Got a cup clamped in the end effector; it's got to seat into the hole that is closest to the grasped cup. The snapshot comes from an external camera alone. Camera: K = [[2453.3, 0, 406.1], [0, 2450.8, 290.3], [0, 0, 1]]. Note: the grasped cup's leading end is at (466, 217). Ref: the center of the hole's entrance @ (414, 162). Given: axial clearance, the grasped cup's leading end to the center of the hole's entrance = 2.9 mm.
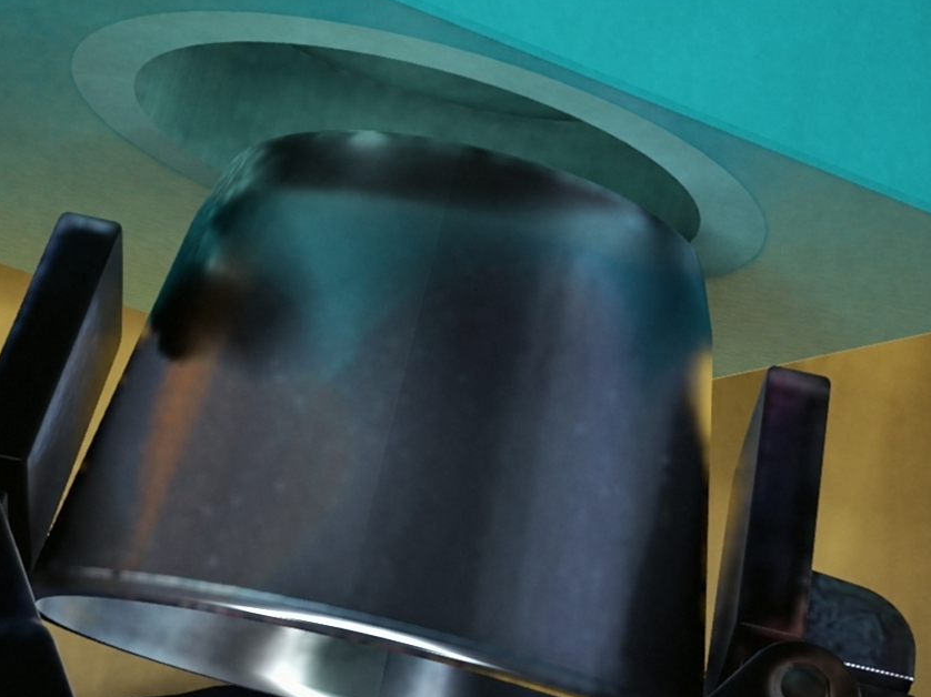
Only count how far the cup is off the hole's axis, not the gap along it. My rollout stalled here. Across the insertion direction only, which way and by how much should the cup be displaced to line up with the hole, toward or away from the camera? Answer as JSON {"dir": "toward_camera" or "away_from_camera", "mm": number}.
{"dir": "toward_camera", "mm": 6}

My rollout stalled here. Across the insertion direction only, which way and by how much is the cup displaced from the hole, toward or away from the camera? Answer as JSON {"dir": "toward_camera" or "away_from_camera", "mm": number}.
{"dir": "away_from_camera", "mm": 6}

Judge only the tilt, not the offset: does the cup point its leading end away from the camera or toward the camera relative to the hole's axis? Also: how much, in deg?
Away, 1 deg

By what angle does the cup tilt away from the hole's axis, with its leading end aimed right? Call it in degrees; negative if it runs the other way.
-1
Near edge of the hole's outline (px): (435, 68)
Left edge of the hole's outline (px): (133, 90)
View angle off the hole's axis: 73 deg
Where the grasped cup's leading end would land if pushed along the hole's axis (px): (472, 194)
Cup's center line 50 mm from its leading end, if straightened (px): (360, 629)
